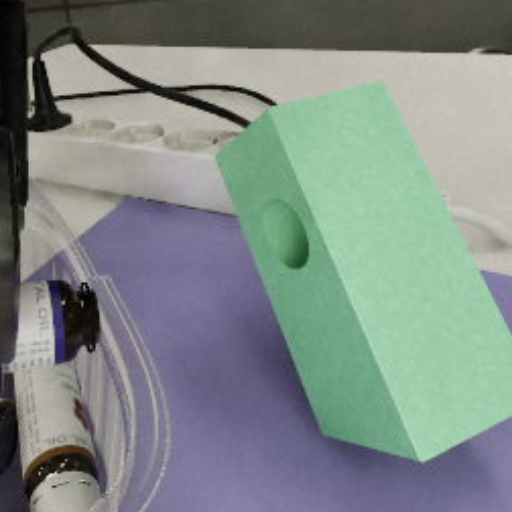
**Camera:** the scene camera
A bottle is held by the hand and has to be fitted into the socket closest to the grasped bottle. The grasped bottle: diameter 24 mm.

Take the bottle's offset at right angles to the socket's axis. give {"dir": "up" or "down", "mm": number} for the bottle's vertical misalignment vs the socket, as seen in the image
{"dir": "down", "mm": 6}
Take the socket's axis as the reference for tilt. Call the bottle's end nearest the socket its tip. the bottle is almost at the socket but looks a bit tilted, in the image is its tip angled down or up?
its tip is angled down.
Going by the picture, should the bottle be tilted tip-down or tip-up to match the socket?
tip-up
